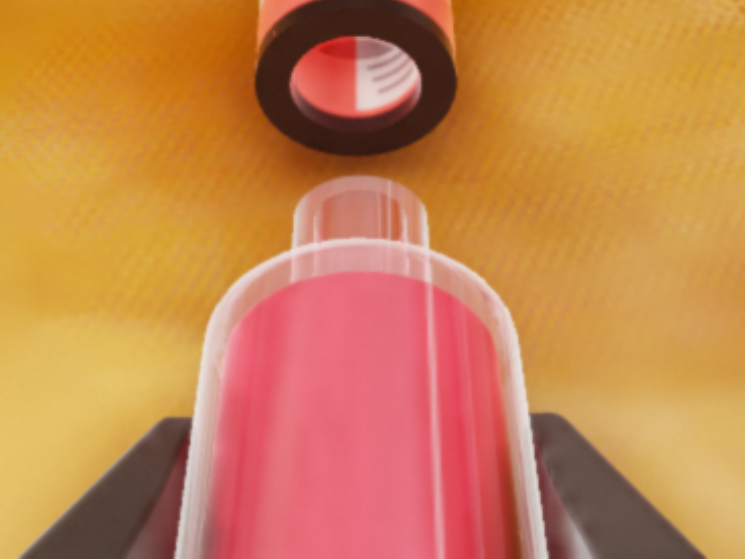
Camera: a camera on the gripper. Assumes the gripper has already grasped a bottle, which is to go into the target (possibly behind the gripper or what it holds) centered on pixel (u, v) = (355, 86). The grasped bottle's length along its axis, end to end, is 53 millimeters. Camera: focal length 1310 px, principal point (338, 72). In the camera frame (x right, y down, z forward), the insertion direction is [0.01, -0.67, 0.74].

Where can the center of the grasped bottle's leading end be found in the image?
(360, 221)
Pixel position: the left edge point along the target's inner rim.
(290, 86)
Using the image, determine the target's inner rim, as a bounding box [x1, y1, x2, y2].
[290, 36, 421, 132]
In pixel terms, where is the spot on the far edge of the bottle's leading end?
(360, 264)
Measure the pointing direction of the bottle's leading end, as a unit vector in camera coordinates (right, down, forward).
[0.01, -0.67, 0.74]
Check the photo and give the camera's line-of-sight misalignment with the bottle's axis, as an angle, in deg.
49
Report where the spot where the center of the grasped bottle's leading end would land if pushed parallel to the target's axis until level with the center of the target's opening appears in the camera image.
(359, 96)
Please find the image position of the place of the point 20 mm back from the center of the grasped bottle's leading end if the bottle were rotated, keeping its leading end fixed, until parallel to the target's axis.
(361, 396)
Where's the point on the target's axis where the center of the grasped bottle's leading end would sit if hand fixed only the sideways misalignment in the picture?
(356, 210)
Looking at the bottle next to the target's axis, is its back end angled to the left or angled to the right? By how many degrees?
0°
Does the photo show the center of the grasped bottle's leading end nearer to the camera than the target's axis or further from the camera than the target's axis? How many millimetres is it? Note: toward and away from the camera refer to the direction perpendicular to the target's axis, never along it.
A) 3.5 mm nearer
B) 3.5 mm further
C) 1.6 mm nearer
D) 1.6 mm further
D
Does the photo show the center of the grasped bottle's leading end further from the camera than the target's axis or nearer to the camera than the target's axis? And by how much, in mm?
1.6 mm further
